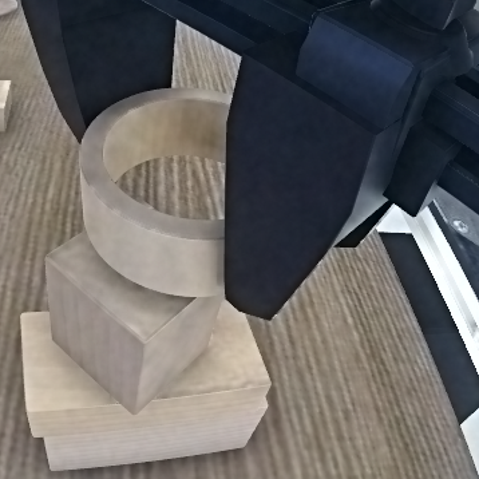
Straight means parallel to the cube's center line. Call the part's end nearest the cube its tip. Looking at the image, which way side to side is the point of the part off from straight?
Right

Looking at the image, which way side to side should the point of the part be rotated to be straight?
Left

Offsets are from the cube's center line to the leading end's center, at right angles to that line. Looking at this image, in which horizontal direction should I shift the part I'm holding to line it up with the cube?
To the left.

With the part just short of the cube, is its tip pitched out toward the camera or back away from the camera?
Back away from the camera

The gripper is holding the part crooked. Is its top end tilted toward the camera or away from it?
toward

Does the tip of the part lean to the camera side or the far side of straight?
It leans to the far side, by 4°.

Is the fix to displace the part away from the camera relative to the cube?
No
